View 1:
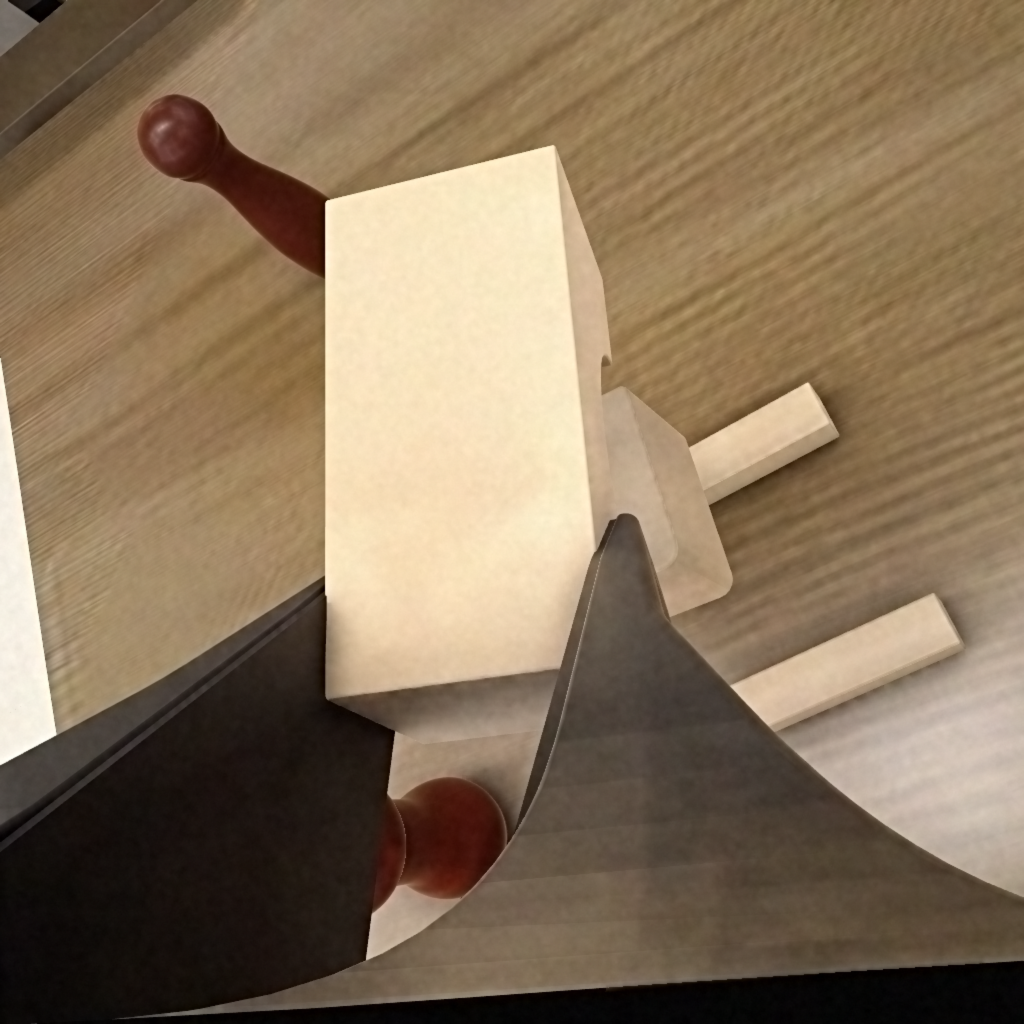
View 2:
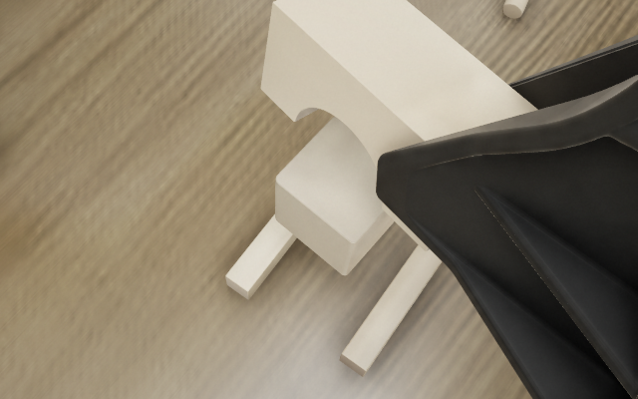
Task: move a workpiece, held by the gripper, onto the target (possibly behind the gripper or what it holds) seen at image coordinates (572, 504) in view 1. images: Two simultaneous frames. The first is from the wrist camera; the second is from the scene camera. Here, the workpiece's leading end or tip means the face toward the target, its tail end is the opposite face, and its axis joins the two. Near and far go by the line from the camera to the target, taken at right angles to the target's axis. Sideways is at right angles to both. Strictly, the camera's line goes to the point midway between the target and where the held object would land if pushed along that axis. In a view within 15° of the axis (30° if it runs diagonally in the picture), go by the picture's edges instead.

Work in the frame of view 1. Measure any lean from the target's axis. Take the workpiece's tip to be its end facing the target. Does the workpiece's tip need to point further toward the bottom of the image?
No

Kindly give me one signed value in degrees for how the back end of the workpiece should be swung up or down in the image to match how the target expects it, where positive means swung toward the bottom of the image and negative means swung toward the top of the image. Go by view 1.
+12.2°

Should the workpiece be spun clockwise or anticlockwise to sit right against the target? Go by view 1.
anticlockwise

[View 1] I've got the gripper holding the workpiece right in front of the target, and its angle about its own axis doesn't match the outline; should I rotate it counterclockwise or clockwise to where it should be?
Rotate it 9.5° counterclockwise.

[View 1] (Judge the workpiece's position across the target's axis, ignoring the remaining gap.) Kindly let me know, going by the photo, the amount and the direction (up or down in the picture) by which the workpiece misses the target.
Down, 2.6 mm

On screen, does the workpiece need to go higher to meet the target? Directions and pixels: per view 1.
Yes

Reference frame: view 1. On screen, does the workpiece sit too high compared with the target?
No

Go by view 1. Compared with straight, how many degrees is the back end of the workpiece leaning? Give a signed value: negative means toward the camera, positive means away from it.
-6.5°

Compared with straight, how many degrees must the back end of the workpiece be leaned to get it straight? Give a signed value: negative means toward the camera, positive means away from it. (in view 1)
+6.5°

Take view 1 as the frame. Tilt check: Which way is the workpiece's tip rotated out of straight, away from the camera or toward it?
The tip is rotated 6.5° away from the camera.

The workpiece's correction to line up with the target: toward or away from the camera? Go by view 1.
Away

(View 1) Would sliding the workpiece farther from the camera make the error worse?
No

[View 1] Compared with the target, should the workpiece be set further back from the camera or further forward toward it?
Further back
